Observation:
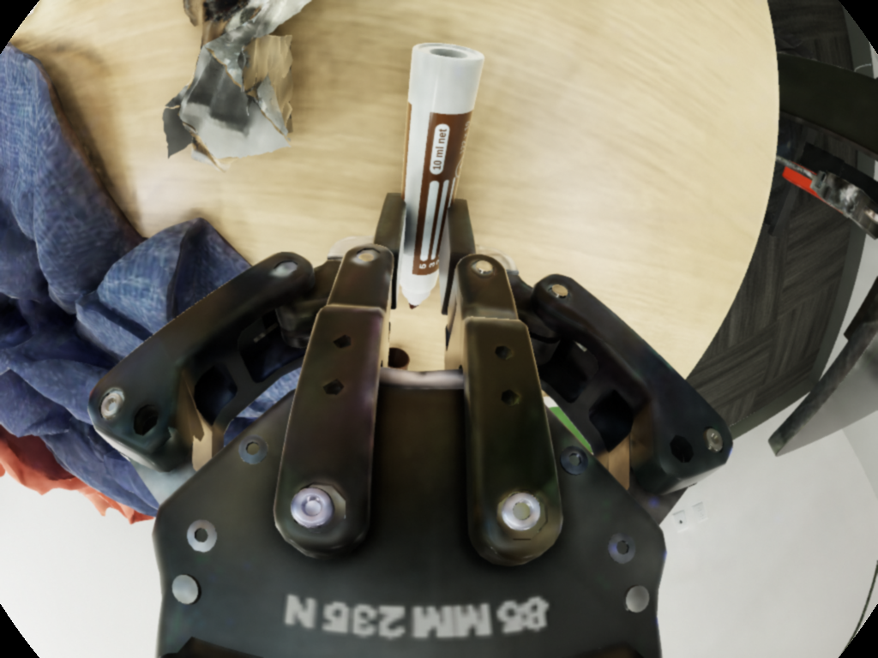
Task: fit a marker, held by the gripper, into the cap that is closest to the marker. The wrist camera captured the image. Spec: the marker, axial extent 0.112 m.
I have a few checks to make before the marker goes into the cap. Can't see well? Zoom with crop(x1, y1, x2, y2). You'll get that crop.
crop(320, 250, 470, 400)
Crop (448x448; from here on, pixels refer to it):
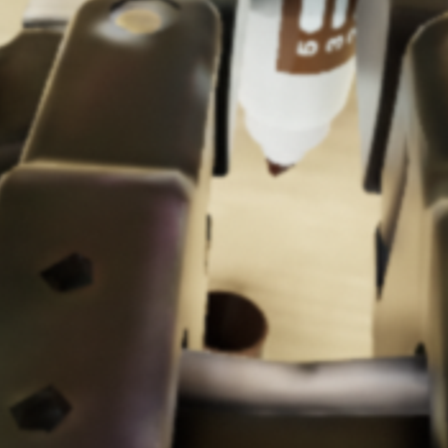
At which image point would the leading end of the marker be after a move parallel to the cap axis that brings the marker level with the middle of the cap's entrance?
(247, 307)
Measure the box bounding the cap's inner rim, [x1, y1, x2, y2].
[184, 292, 264, 351]
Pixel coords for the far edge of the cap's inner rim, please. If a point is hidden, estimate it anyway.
(231, 293)
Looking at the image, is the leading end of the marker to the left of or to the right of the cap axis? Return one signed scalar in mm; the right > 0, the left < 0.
3
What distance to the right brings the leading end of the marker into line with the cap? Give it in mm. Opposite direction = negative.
-3
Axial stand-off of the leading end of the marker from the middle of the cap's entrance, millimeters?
30 mm
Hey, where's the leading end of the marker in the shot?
(283, 171)
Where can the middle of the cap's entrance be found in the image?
(224, 321)
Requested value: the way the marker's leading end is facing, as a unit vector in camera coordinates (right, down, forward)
[-0.12, 0.53, 0.84]
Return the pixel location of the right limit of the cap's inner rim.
(264, 331)
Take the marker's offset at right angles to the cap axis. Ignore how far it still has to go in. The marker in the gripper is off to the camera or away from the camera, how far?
Away from the camera, 5 mm.
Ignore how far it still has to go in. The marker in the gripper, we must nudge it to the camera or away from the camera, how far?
To the camera, 5 mm.
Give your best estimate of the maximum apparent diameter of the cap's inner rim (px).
82
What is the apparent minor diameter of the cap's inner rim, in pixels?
57
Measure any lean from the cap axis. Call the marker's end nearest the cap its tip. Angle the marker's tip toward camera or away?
toward
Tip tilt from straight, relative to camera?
18° away from the camera.
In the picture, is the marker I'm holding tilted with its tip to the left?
No
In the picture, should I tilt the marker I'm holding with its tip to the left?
Yes
